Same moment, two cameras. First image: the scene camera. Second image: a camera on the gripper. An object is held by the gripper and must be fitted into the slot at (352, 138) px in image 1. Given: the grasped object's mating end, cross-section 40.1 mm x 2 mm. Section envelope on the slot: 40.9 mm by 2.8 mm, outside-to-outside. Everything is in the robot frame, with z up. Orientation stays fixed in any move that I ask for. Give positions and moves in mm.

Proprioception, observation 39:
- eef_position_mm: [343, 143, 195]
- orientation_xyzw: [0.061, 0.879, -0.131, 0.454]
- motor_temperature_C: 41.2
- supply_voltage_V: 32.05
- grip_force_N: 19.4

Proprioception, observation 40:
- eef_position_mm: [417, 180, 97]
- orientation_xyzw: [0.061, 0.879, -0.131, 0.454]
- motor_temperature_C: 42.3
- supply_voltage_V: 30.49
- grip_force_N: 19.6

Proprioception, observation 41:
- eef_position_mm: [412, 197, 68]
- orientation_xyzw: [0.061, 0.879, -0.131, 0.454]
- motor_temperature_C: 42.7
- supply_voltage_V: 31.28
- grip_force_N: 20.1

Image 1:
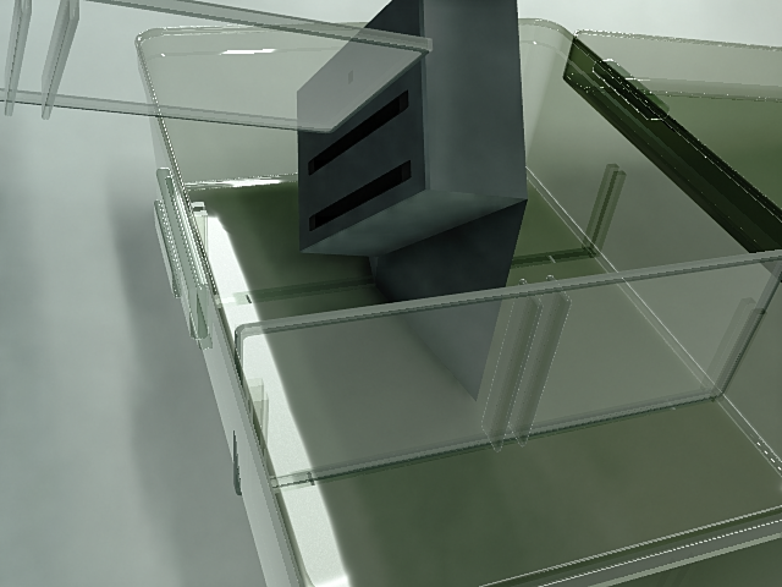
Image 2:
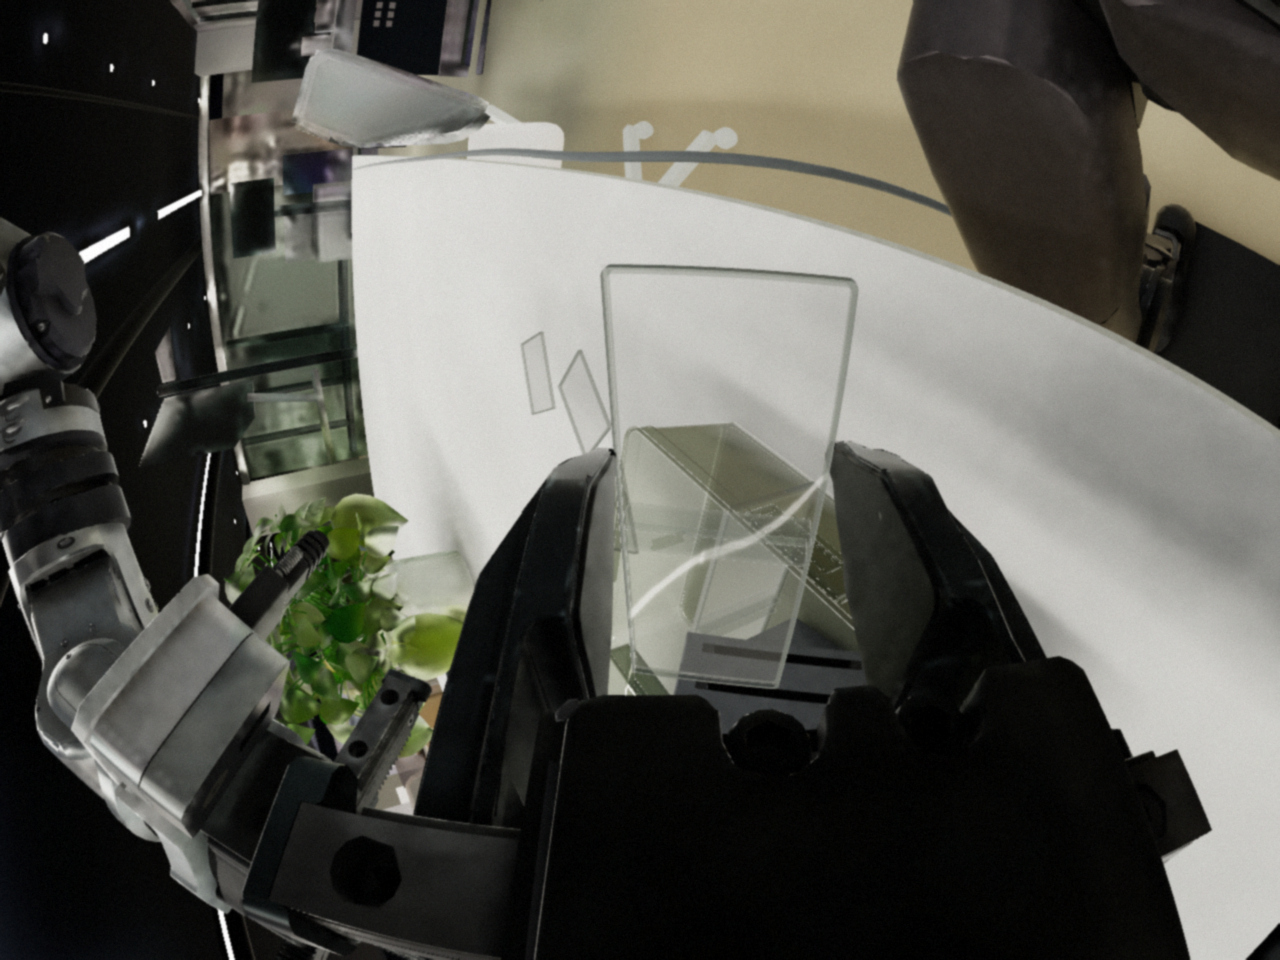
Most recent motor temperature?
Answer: 42.7 C
